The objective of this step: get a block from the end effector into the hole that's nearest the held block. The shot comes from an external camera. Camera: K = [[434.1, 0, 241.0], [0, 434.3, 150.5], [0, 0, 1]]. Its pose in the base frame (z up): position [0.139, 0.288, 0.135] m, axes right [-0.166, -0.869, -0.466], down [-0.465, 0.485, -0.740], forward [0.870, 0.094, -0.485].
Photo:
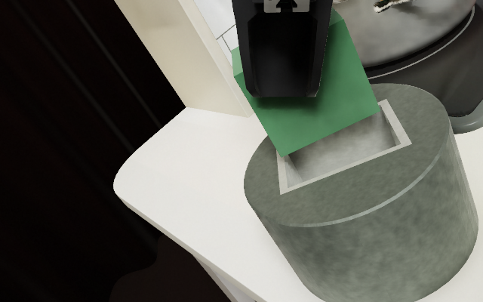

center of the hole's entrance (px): [335, 144]
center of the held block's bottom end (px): [322, 118]
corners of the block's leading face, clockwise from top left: [273, 124], [359, 81], [380, 111], [281, 157]
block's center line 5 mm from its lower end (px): [317, 108]
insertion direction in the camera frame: [0.47, 0.74, 0.48]
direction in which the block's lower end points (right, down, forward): [0.47, 0.74, 0.49]
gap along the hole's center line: 4 mm
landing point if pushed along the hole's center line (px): [326, 126]

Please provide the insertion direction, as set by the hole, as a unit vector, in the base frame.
[0.00, 0.00, -1.00]

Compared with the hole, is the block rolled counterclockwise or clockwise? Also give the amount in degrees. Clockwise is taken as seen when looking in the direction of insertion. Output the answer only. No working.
counterclockwise, 4°

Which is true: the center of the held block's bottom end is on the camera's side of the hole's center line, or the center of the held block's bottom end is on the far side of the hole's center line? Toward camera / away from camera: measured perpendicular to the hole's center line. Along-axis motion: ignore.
far side

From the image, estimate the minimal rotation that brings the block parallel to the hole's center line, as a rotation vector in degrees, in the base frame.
[0, 0, 0]

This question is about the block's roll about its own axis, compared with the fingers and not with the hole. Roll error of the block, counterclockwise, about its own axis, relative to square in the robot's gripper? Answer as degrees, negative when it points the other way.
+7

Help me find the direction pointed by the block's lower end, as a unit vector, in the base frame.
[0.00, -0.01, -1.00]

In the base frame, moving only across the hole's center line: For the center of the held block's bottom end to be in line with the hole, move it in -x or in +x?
-x

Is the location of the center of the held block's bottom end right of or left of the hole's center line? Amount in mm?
0 mm
